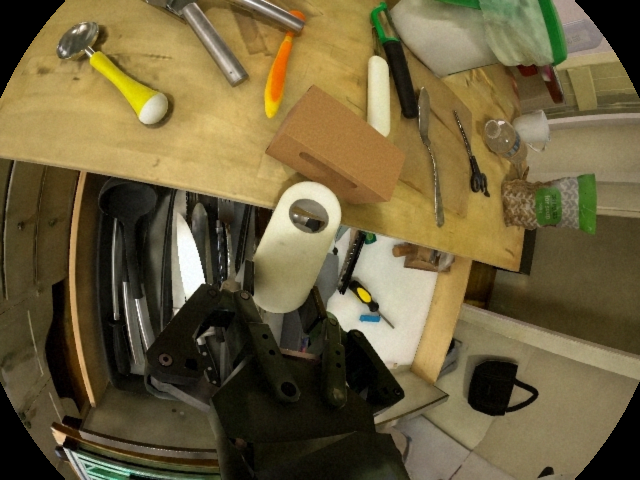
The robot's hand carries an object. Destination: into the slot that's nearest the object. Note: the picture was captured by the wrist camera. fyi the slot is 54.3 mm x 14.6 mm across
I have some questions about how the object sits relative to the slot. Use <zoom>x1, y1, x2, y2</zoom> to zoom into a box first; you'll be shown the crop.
<zoom>190, 70, 450, 330</zoom>
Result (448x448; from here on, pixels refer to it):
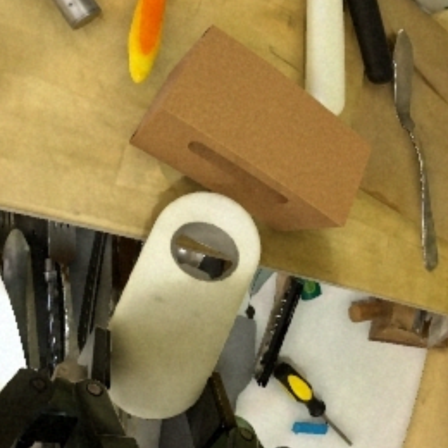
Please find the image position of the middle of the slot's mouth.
(239, 174)
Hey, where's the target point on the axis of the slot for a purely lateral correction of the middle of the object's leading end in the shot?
(228, 196)
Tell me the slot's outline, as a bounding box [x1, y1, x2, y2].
[187, 141, 288, 203]
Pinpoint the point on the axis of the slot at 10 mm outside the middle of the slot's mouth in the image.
(230, 192)
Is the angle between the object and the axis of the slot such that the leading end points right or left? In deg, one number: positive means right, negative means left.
0
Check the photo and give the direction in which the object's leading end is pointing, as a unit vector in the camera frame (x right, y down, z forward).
[0.40, -0.91, 0.11]
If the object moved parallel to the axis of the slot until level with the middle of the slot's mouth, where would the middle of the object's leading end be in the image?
(238, 176)
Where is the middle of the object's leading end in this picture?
(228, 198)
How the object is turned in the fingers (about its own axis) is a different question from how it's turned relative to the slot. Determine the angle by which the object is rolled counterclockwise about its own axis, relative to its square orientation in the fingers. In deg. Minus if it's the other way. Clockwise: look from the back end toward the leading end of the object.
13
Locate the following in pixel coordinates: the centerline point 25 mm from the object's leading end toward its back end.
(205, 247)
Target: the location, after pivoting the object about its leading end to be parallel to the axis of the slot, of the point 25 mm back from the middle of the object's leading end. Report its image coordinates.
(205, 247)
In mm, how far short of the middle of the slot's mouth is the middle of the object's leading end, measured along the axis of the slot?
12.0 mm
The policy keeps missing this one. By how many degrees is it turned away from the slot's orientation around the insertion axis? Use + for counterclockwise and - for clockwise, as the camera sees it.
14°
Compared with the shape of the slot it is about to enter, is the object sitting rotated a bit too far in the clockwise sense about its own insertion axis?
No
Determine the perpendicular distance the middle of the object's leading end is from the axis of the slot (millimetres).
2.5
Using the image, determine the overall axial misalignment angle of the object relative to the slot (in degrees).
0
